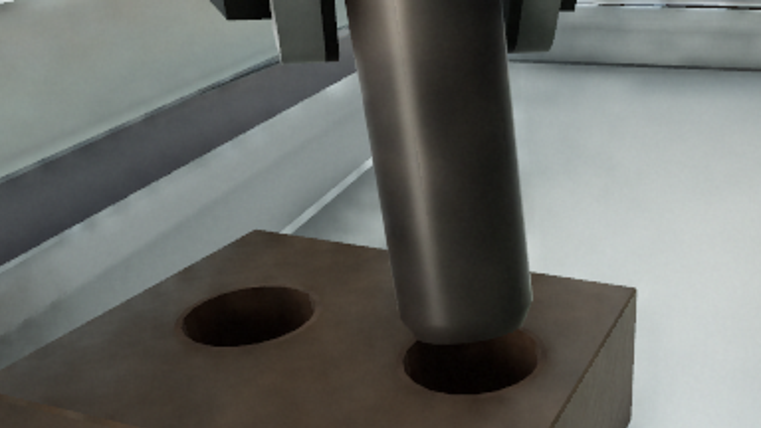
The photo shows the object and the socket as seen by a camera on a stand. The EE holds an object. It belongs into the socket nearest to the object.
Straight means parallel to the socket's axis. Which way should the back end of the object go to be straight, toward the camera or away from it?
Toward the camera, by 15°.
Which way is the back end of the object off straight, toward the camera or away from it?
Away from the camera, by 15°.
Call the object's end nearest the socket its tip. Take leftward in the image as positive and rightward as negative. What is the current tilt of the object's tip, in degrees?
-3°
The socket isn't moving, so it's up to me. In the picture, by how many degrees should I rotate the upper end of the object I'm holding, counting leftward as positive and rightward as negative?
-3°
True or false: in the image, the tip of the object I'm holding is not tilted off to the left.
True
